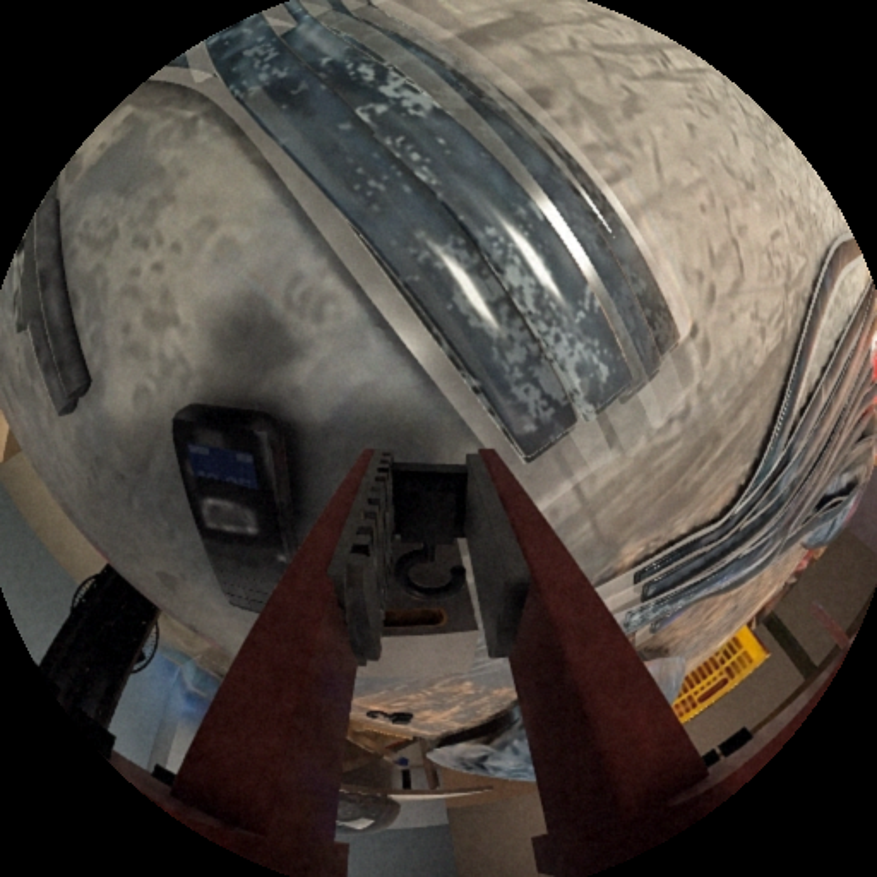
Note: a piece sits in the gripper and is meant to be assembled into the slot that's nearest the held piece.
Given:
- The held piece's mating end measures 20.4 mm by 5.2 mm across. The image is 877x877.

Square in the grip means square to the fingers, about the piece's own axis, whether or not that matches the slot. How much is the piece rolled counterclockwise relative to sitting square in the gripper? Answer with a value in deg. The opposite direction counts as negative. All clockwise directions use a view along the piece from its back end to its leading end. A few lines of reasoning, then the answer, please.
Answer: Across its leading end, its midline runs from (412, 597) to (447, 599)
Square in the fingers, that would run from (412, 599) to (447, 598)
So it's rolled about 6° clockwise
Final answer: -6
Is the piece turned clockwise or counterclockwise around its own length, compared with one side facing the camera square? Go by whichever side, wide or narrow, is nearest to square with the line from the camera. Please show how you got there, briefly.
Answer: Across its leading end, its midline runs from (412, 597) to (447, 599)
Square to the camera, that would run from (412, 599) to (447, 598)
So it's rolled about 5° clockwise
Final answer: Clockwise
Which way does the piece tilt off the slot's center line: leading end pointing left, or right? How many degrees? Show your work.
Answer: Leading end at (429, 599)
30 mm back along its center line: (429, 518)
If it were straight, that would be at (429, 520)
The difference has a component of 0.4 px left
At about 4.23 px/mm, that's 0.4 / 4.23 = 0.1 mm
Its back end leans asin(0.1 / 30) = 0° that way
Final answer: 0°
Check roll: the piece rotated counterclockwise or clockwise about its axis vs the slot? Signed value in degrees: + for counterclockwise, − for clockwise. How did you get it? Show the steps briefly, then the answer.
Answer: Across its leading end, its midline runs from (412, 597) to (447, 599)
Matched to the slot, that would run from (412, 600) to (446, 597)
So it's rolled about 9° clockwise
Final answer: -9
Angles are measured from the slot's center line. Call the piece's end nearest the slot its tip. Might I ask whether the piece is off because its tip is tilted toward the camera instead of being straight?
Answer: Yes
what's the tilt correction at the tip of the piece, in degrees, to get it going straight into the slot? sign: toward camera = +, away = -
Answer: -2°
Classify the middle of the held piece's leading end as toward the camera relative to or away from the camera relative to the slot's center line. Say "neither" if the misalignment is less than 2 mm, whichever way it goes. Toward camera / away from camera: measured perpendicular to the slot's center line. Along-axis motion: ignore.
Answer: Toward
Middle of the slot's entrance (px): (410, 618)
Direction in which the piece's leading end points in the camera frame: [-0.01, 0.93, 0.37]
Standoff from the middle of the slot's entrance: 16.5 mm
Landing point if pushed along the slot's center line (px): (430, 628)
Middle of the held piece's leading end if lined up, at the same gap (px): (408, 588)
